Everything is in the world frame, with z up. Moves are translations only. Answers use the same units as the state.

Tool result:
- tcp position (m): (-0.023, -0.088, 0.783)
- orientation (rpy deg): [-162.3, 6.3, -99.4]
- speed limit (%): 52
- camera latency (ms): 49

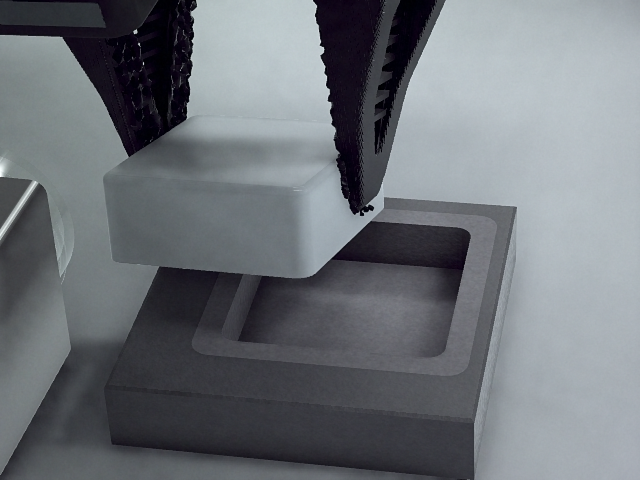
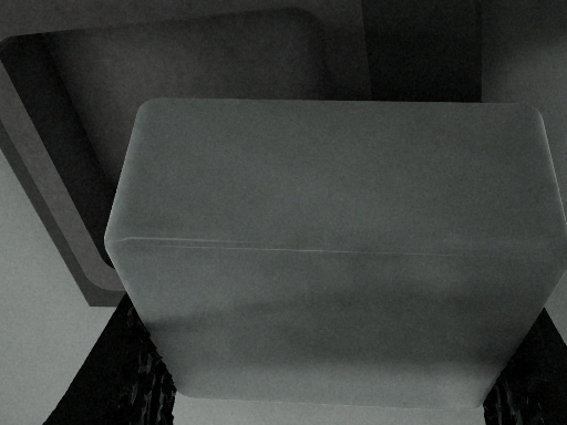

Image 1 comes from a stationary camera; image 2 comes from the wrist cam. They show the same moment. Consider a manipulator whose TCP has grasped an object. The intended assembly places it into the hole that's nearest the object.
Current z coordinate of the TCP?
0.783 m

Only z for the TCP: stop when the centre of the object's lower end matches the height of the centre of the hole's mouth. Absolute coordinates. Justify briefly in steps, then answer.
Now at (-0.023, -0.088, 0.783)
Move by (0.000, 0.000, -0.010)
x: -0.023 + 0.000 = -0.023
y: -0.088 + 0.000 = -0.088
z: 0.783 - 0.010 = 0.773
=> (-0.023, -0.088, 0.773)

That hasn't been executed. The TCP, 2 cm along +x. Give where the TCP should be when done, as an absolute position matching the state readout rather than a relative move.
(-0.003, -0.088, 0.783)
